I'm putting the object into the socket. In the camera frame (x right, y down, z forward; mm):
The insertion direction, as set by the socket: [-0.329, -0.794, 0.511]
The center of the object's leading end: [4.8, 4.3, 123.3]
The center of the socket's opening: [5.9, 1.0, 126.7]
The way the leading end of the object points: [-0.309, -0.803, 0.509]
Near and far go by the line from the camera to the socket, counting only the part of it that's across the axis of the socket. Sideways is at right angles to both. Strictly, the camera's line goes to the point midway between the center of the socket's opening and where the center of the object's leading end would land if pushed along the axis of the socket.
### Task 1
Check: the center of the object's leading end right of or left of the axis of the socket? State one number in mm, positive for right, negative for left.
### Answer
-2.1
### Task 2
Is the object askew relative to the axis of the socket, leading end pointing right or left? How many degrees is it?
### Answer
1° right
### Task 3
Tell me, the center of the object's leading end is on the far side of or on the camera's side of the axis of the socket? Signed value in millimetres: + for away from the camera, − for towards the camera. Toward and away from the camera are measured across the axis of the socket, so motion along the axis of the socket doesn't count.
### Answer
-1.6
